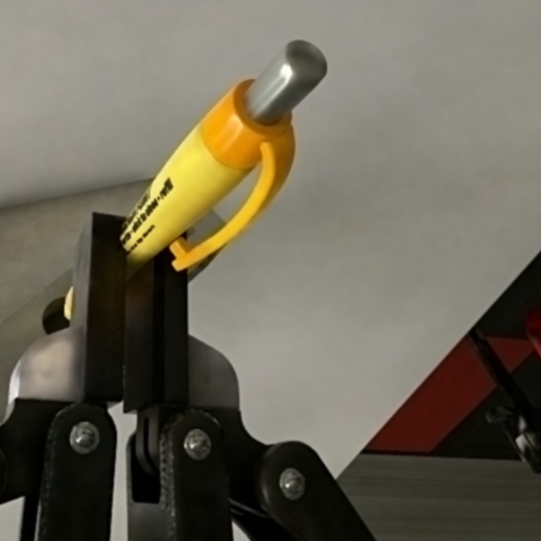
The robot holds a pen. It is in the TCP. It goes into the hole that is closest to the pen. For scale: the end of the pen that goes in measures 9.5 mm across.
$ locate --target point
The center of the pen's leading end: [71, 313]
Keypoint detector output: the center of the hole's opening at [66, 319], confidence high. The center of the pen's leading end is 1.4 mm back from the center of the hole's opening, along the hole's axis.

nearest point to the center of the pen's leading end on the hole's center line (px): [66, 318]

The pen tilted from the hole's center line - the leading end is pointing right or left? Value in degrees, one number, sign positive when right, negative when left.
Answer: -7

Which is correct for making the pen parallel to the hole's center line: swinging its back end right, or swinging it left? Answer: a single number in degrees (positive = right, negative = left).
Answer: -7
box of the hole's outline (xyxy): [42, 296, 89, 343]

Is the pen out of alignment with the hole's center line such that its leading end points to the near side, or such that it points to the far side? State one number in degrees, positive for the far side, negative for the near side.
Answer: +1

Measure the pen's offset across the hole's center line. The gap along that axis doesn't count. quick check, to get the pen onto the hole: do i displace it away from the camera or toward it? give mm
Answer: toward the camera, 2.0 mm

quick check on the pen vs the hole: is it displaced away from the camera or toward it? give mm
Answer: away from the camera, 2.0 mm
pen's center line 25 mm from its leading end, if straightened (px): [79, 290]
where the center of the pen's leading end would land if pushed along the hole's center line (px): [70, 314]
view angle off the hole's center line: 15°
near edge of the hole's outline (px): [58, 342]
